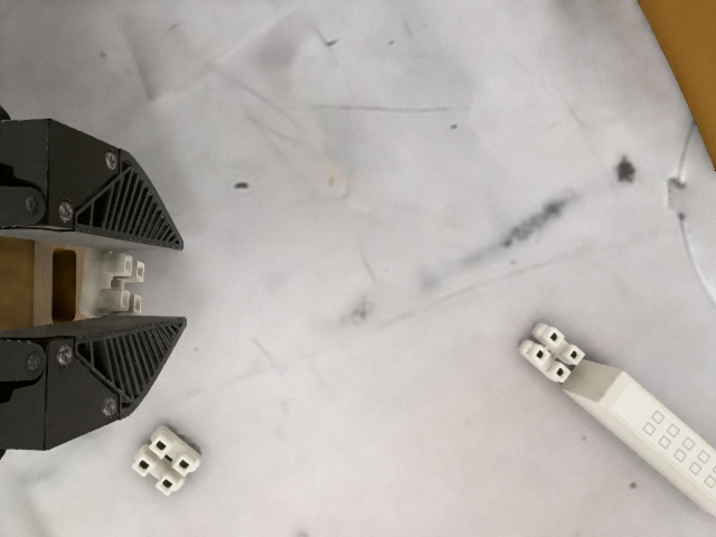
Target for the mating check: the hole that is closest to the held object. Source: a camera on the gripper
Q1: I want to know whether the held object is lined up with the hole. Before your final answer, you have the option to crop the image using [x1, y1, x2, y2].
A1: [10, 210, 160, 360]
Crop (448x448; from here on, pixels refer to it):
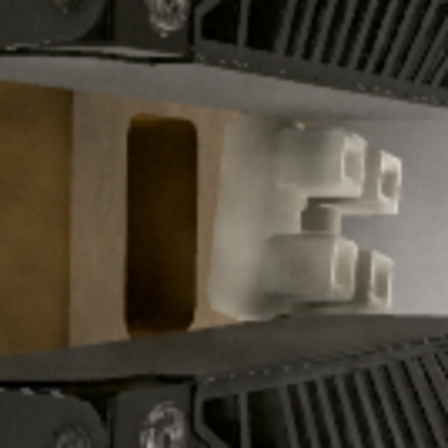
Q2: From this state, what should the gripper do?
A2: Tilt the held object's rear end 7.6° away from the camera, pivoting on its leading end. Twist it 11.5° counterclockwise, as seen from its rear end. Shift the held object 3.1 mm away from the camera. Then guide it straight in.
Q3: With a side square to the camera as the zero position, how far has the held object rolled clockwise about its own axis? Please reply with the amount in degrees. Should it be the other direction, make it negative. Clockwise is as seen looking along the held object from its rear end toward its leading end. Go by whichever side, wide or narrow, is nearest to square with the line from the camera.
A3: 11.1
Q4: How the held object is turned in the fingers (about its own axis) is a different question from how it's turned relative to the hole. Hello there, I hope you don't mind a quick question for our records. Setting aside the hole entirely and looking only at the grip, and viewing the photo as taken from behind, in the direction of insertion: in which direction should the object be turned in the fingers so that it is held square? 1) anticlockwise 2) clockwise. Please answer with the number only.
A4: 1
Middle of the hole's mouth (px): (163, 225)
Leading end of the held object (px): (246, 224)
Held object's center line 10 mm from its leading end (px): (332, 223)
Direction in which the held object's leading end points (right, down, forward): [-1.00, 0.01, 0.02]
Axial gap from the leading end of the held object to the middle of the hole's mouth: 10.2 mm
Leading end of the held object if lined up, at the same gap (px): (255, 225)
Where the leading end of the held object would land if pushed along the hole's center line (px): (152, 224)
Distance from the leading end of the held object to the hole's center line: 3.1 mm
